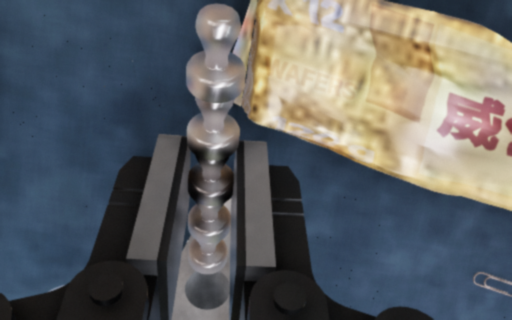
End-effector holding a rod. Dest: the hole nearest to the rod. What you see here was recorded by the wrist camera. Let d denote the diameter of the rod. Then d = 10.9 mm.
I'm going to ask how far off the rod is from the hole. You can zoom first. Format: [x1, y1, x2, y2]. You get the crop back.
[100, 90, 330, 320]
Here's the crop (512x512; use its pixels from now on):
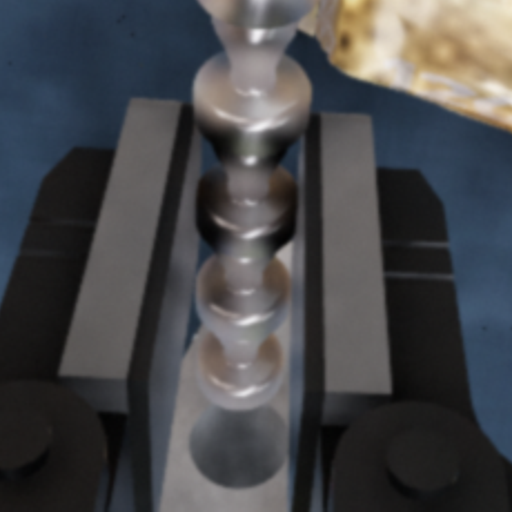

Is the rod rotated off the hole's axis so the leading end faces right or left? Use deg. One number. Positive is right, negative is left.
-0.7

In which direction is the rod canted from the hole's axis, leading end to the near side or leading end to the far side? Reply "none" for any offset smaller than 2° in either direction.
none

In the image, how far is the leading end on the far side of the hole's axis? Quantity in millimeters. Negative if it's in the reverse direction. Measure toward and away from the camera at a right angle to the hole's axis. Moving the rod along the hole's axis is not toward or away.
-1.6

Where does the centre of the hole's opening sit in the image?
[239, 441]

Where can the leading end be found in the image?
[239, 374]

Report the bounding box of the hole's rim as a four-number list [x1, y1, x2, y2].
[189, 397, 289, 488]

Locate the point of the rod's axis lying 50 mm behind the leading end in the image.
[252, 97]

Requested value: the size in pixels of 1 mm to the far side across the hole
6.4

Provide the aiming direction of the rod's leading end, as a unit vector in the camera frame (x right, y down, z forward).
[-0.10, 0.67, 0.74]

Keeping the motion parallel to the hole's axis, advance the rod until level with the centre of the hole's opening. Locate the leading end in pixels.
[237, 451]
